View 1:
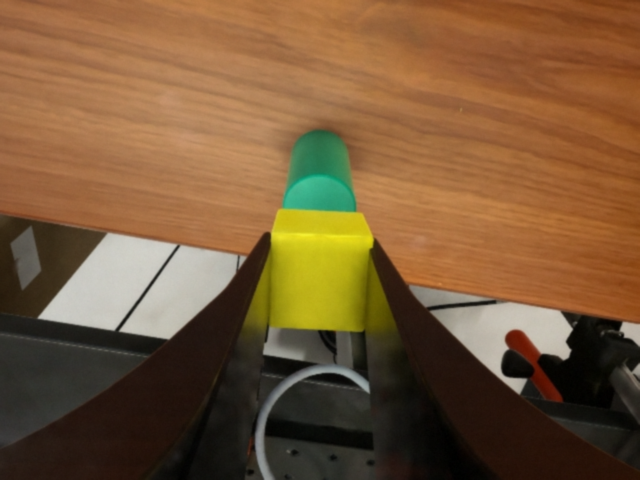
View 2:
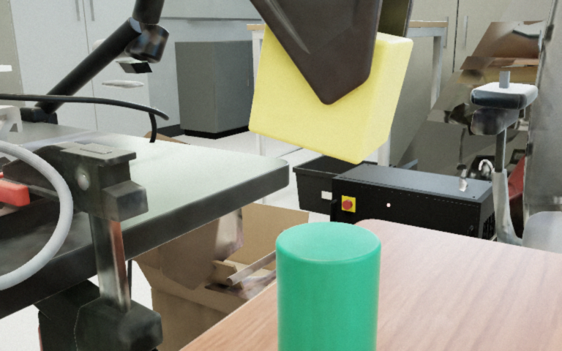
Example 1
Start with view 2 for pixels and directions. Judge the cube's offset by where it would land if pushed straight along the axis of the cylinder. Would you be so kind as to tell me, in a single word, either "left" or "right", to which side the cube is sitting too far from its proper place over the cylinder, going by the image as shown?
left

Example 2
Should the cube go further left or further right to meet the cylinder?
right

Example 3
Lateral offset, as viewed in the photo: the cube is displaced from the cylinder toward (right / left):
Left

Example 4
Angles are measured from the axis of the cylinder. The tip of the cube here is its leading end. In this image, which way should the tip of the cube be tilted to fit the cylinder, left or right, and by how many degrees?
Right, 11 degrees

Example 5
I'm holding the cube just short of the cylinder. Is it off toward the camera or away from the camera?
It's off away from the camera.

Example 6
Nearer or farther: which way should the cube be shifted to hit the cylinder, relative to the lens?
Nearer

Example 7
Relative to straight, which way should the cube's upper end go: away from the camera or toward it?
Its upper end should go away from the camera.

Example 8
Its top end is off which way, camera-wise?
Toward the camera.
